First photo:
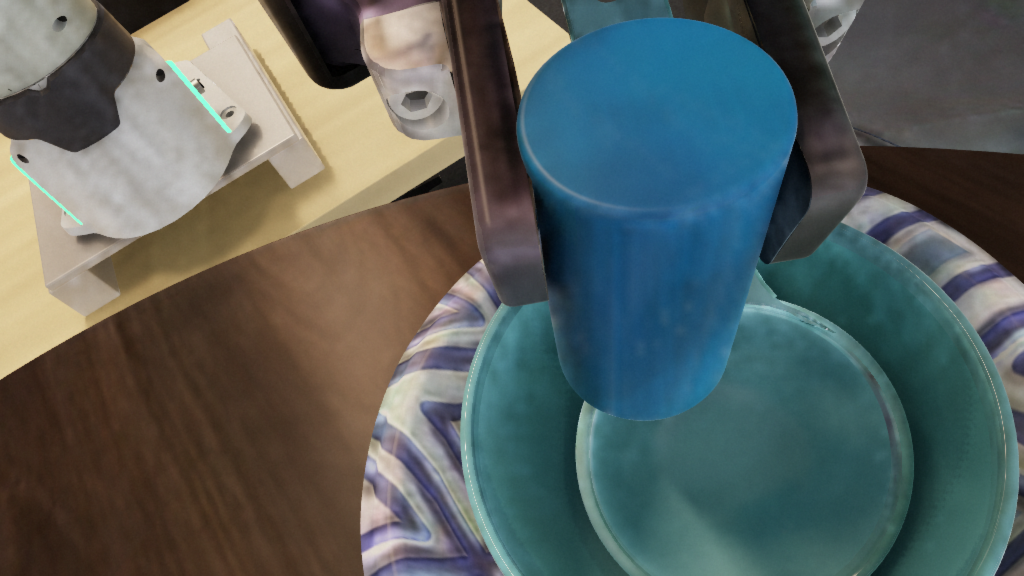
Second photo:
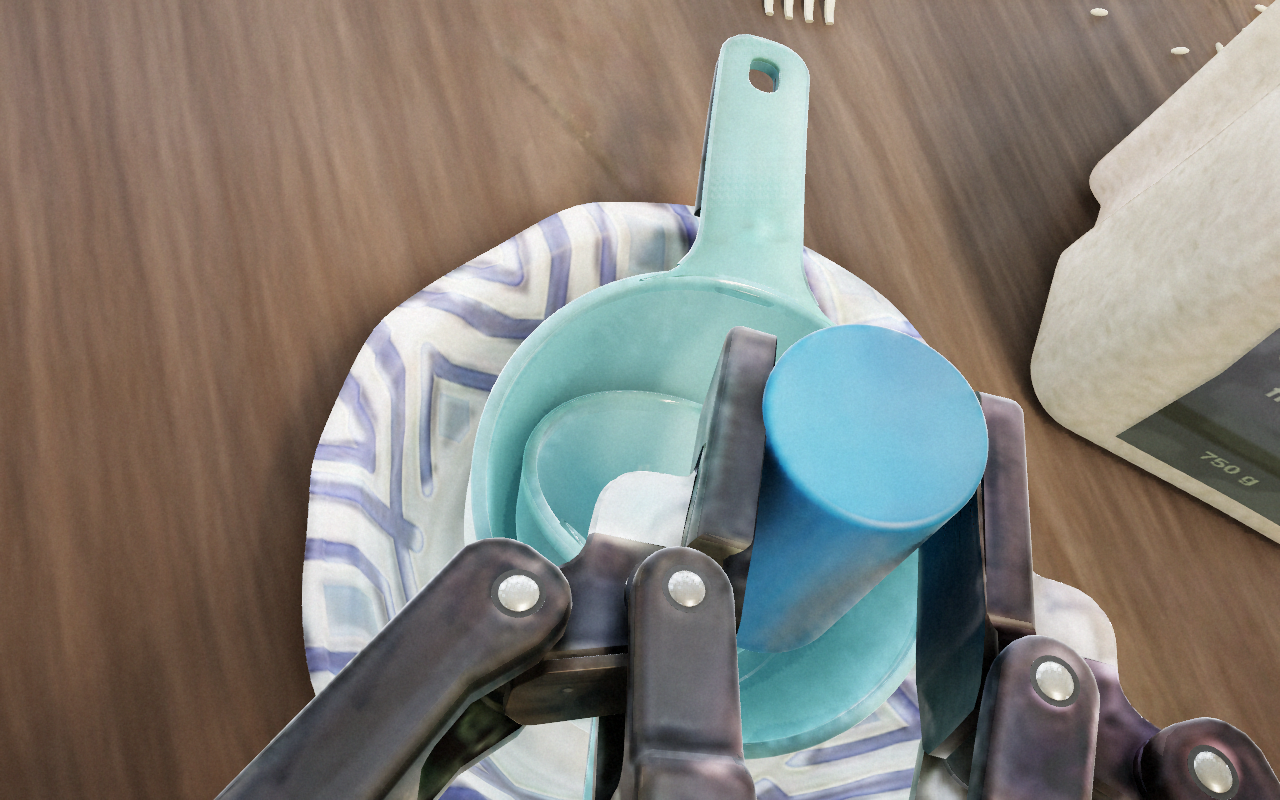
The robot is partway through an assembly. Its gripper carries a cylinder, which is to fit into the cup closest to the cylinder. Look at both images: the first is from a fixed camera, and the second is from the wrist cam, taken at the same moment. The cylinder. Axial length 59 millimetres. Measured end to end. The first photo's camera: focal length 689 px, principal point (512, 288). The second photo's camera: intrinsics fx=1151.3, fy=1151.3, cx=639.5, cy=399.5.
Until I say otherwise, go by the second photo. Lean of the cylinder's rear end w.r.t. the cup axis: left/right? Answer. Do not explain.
Left
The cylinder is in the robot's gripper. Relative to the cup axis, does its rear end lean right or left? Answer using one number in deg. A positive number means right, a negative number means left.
-5
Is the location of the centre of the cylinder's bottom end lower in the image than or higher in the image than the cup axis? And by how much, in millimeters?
14 mm lower
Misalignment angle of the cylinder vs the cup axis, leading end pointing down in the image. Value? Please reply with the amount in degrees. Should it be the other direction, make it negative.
5
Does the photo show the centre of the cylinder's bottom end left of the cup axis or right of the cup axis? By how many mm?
5 mm right
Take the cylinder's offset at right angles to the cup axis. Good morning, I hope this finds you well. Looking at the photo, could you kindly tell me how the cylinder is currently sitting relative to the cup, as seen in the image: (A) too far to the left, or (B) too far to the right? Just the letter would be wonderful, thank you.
B
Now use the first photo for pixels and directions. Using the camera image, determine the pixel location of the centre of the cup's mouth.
(705, 401)
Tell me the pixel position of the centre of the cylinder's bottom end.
(640, 344)
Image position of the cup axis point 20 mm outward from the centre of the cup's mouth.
(702, 348)
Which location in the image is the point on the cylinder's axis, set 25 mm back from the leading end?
(643, 272)
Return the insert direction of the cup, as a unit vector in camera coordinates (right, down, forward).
[0.25, 0.53, 0.81]
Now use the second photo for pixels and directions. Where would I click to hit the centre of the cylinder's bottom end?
(761, 569)
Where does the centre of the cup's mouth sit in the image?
(725, 493)
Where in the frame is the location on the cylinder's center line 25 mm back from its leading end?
(803, 516)
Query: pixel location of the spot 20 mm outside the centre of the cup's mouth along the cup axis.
(765, 457)
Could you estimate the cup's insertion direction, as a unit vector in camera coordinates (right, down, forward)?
[-0.26, 0.38, 0.89]
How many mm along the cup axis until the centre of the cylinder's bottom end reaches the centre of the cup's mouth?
2 mm
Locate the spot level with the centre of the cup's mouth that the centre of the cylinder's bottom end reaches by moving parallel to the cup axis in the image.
(756, 572)
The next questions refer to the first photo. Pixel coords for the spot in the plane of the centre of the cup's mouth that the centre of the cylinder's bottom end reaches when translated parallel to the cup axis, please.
(642, 349)
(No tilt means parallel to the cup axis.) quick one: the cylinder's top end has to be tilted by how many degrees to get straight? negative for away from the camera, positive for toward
-3°
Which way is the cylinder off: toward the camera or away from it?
Away from the camera, 12 mm.
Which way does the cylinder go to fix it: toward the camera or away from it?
Toward the camera, 12 mm.
